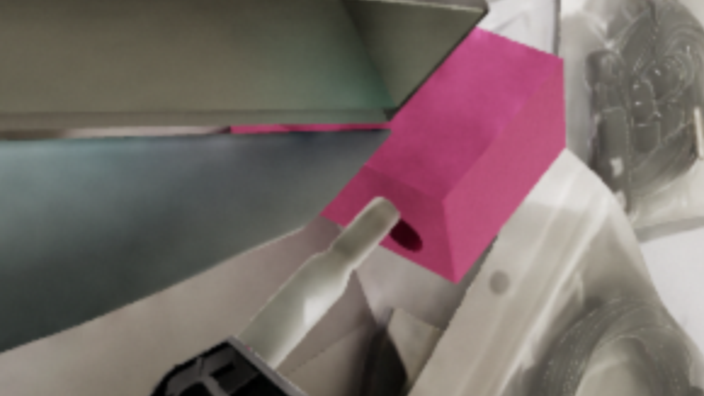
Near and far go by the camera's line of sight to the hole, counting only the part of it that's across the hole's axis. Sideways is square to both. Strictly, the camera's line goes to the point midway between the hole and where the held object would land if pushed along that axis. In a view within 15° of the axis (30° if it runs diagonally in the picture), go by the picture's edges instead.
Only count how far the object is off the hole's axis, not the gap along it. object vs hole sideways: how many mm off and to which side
5 mm, left

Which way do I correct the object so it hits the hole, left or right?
right

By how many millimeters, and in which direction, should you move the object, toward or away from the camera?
9 mm away from the camera

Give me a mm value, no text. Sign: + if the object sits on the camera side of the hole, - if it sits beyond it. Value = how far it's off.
9
